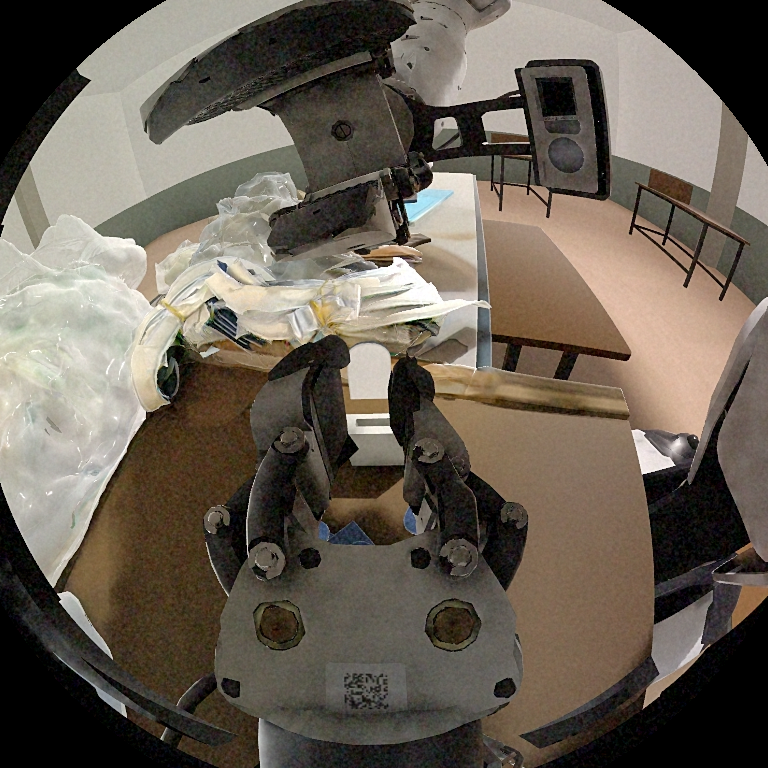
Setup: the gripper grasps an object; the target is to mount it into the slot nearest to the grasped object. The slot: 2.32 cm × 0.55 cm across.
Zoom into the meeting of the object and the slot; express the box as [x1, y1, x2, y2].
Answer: [280, 280, 460, 460]
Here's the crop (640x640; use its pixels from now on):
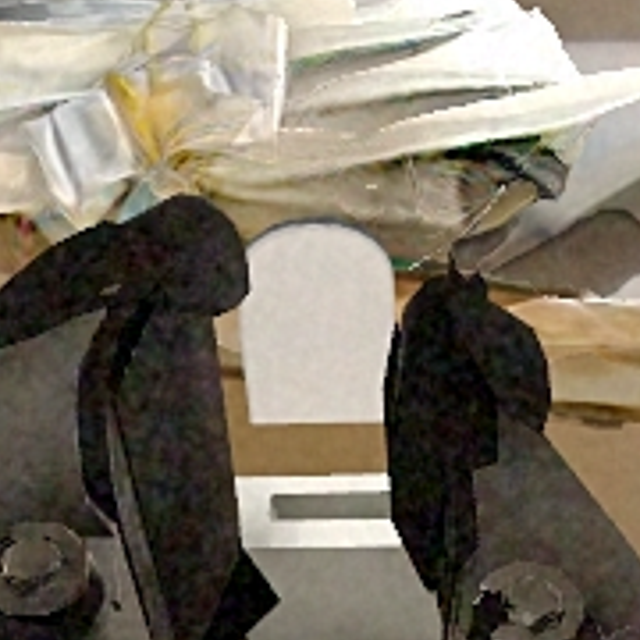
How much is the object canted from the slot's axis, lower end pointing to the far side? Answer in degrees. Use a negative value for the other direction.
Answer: 7
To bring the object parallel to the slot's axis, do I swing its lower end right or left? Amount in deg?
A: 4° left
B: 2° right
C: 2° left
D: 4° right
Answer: D
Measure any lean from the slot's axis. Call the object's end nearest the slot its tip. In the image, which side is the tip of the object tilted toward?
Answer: Left
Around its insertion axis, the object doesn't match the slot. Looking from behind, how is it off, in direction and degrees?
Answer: Counter-clockwise by 4°
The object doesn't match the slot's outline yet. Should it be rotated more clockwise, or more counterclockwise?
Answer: It should be rotated more clockwise.
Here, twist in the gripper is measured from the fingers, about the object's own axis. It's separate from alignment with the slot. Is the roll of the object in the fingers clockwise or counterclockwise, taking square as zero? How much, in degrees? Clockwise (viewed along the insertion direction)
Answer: 0°
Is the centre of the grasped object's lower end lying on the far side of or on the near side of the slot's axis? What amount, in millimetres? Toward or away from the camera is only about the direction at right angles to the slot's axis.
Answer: near side, 6 mm
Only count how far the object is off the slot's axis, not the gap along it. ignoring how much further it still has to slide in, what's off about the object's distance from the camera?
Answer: it's too close
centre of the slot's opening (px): [341, 506]
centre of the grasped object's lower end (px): [322, 418]
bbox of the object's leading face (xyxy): [250, 411, 395, 425]
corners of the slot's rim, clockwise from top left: [270, 493], [414, 490], [414, 518], [267, 521]
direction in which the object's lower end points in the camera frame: [-0.01, 0.61, 0.79]
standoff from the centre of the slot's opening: 28 mm
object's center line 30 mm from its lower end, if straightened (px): [291, 249]
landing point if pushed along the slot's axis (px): [345, 535]
